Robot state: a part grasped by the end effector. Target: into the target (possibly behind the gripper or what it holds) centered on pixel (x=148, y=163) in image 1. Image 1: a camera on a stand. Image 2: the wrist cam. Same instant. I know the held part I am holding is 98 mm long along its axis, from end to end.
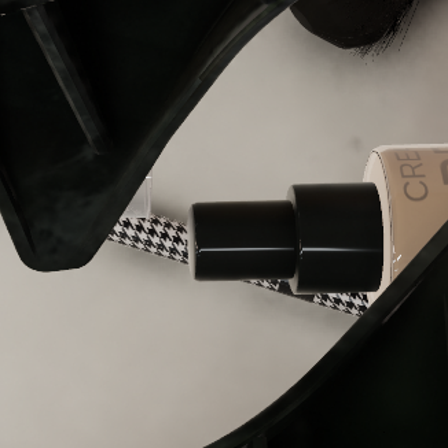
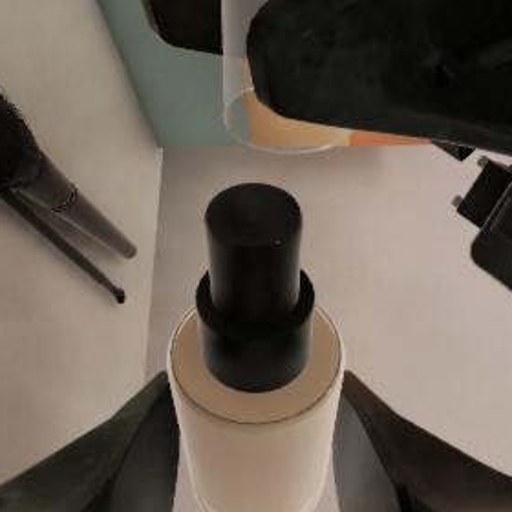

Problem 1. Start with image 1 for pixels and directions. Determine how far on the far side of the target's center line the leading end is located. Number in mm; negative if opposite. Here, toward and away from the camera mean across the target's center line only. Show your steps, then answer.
Image 1: leading end at (190, 242), target at (148, 163)
Image 2: leading end at (253, 210), target at (289, 116)
Let g be the gap along the axis, d the offset away from image 1's camera, and s the offset downward in image 1
s ≈ 15.8 mm
In image 1 it looks 8.5 mm out along the axis: 1.0 g - 0.05 d = 8.5
In image 2 it looks -5.3 mm across the axis (right is positive): -0.97 d - 0.25 s = -5.3
Solving: g = 8.6 mm, d = 1.4 mm
Answer: 1.4
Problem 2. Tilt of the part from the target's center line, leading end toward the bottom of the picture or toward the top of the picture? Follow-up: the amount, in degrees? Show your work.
Leading end at (190, 242)
30 mm back along its center line: (337, 238)
If it were straight, that would be at (337, 243)
The difference has a component of 5.1 px toward the top of the picture
At about 4.92 px/mm, that's 5.1 / 4.92 = 1.0 mm
Its rear end leans asin(1.0 / 30) = 2° that way, so its leading end points toward the bottom of the picture
Answer: 2° down
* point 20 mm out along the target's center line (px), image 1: (247, 164)
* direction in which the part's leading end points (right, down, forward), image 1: [-1.00, 0.03, -0.05]
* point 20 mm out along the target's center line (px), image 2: (286, 207)
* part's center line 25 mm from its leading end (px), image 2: (255, 308)
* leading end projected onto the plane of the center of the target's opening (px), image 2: (252, 167)
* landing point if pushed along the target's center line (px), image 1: (147, 241)
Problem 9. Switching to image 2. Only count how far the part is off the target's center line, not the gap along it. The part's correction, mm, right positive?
5.8 mm
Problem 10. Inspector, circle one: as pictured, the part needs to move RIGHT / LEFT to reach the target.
Right
